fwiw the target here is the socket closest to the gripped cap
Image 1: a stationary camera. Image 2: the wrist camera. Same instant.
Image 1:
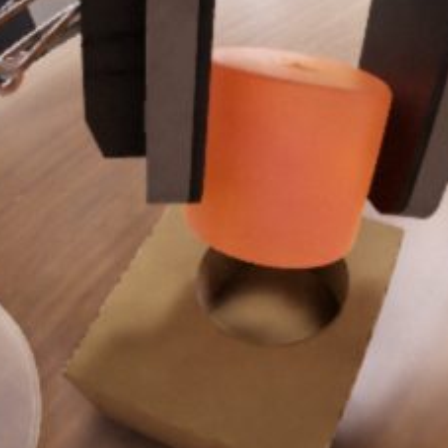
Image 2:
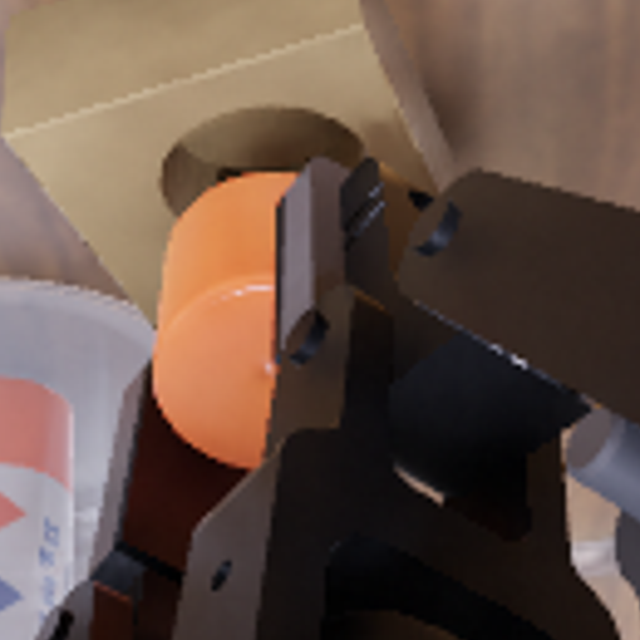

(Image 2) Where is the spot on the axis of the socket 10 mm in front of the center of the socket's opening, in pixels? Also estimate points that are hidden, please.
(272, 238)
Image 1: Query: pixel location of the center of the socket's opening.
(272, 275)
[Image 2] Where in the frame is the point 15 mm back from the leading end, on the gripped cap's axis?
(272, 333)
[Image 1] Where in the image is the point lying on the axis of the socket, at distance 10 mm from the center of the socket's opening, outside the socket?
(270, 240)
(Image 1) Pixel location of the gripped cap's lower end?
(270, 218)
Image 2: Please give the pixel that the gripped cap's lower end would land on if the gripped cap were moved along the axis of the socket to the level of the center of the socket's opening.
(266, 178)
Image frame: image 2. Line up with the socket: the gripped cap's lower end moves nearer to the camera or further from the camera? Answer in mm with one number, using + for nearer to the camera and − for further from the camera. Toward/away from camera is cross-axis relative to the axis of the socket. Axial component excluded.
-0.3
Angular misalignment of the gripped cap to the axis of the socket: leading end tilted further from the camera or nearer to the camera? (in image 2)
further
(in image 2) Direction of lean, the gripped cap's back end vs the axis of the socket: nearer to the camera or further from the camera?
nearer
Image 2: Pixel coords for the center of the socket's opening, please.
(267, 180)
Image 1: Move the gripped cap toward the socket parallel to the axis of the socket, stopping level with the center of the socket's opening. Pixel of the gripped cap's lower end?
(273, 274)
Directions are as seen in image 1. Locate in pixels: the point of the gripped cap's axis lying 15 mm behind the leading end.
(285, 129)
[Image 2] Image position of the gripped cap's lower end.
(274, 268)
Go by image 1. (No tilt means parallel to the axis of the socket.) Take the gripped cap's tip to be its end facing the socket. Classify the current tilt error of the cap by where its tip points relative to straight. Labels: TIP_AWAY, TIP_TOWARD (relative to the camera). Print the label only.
TIP_TOWARD
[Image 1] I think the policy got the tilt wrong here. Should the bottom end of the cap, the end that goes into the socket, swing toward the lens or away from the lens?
away
